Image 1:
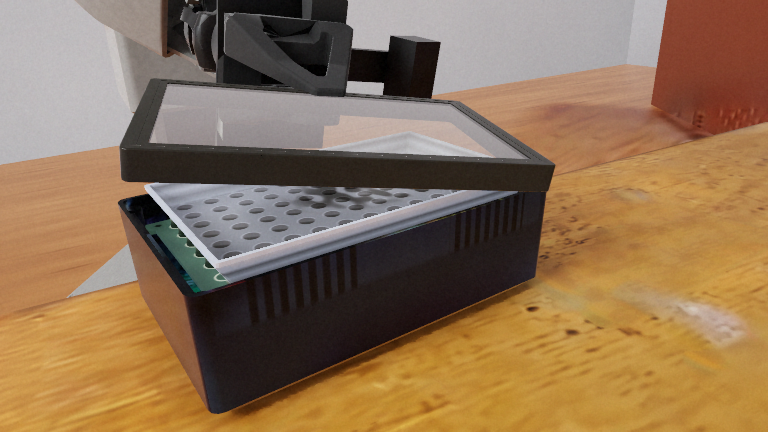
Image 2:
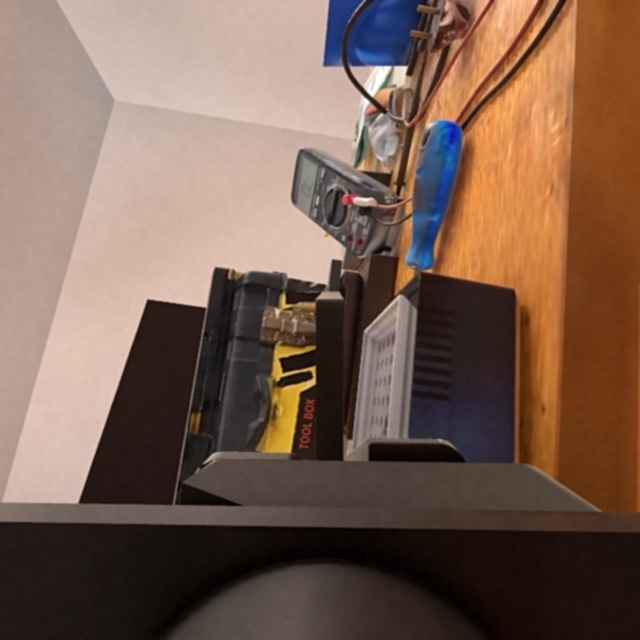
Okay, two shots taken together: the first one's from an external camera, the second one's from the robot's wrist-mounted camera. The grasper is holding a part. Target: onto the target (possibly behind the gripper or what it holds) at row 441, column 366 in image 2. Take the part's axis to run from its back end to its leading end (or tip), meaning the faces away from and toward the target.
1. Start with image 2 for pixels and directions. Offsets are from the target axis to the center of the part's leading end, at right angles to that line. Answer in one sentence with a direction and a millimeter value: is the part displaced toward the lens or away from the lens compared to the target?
It is displaced 3.6 mm toward the lens.
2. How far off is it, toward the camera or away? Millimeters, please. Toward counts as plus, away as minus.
+3.6 mm
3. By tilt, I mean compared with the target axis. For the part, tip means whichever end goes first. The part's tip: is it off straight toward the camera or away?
Toward, by 7°.
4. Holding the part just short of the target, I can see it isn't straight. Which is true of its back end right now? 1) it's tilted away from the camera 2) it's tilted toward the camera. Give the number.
1
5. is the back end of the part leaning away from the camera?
yes
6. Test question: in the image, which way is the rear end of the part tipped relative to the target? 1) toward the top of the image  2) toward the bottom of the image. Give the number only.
2
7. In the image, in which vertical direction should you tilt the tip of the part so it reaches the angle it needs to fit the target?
Down
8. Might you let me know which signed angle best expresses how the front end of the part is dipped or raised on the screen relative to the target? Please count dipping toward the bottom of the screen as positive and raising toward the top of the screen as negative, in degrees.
-7°
